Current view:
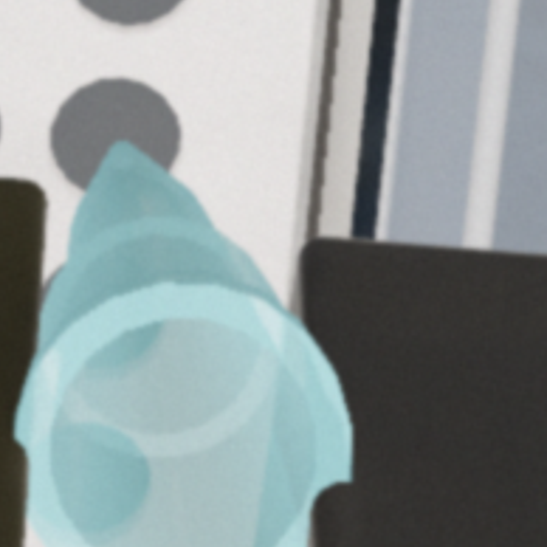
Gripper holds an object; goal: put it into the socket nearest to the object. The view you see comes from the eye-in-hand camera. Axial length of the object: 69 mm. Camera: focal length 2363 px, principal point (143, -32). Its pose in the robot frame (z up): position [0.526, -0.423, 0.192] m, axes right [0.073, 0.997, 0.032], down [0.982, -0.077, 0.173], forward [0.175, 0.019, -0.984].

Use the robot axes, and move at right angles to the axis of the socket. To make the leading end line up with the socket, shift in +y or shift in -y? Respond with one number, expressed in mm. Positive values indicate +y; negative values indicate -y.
-0.3
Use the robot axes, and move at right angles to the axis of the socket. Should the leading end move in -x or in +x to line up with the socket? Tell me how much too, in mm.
0.1 mm +x
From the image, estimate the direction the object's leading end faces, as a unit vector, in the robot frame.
[0.14, -0.01, -0.99]
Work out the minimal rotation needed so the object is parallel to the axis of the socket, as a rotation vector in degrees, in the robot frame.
[1, 8, 0]
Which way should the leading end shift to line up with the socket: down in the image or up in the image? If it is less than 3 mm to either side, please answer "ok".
ok
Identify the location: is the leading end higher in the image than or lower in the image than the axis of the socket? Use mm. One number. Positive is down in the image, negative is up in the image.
-0.1
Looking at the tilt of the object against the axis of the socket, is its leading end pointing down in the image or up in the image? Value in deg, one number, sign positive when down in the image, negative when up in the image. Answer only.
8.0
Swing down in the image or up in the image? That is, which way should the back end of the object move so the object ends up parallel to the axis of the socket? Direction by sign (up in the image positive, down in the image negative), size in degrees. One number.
-8.0
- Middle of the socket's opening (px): (115, 143)
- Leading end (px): (122, 155)
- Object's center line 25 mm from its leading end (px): (136, 216)
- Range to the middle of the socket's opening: 13.8 cm
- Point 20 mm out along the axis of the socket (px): (124, 242)
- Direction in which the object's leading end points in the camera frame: [-0.03, -0.04, 1.00]
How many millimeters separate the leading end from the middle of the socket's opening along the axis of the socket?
Can't tell exactly from nearly end-on: about 0 to 6 mm. A side view would settle it.
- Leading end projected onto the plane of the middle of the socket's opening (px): (121, 141)
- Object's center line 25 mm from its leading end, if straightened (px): (135, 290)
